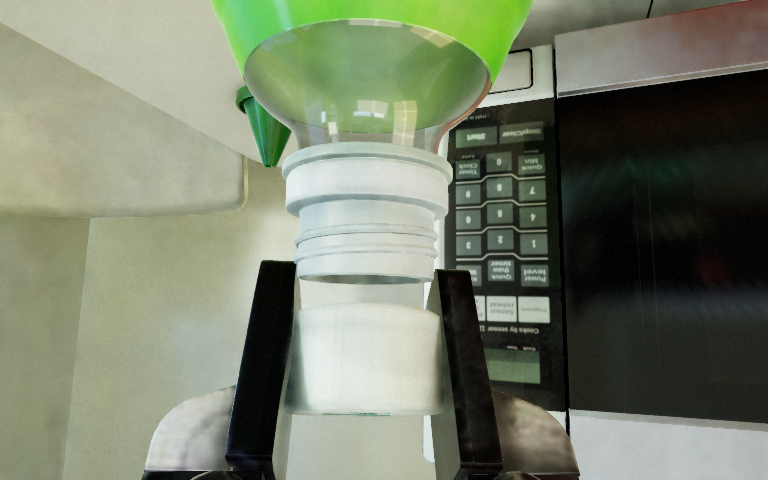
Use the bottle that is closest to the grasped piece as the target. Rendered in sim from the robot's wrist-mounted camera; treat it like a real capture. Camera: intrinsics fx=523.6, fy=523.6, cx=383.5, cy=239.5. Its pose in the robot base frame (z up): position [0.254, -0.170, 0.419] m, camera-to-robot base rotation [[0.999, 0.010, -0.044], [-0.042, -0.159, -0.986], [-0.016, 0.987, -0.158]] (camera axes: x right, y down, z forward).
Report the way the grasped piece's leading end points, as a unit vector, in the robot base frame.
[-0.02, -0.20, -0.98]
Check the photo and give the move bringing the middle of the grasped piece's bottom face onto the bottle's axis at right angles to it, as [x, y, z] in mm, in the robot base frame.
[0.1, 3.7, 0.0]
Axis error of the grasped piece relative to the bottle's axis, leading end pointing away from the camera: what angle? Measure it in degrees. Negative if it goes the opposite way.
12
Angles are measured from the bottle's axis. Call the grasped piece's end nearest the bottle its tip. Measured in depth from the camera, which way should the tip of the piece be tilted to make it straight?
Toward the camera
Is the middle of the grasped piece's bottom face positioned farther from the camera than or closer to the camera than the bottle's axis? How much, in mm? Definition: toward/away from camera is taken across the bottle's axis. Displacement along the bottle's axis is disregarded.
Unclear from this view: probably between 0 mm and 10 mm farther. I'd look again from closer, or from another side.
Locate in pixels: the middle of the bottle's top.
(365, 280)
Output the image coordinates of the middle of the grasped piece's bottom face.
(365, 319)
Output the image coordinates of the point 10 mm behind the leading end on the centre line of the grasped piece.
(364, 372)
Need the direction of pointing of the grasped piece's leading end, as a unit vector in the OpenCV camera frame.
[0.00, -0.93, 0.36]
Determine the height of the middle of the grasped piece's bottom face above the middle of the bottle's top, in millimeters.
7
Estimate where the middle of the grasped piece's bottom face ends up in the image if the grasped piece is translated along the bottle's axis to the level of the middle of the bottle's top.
(366, 281)
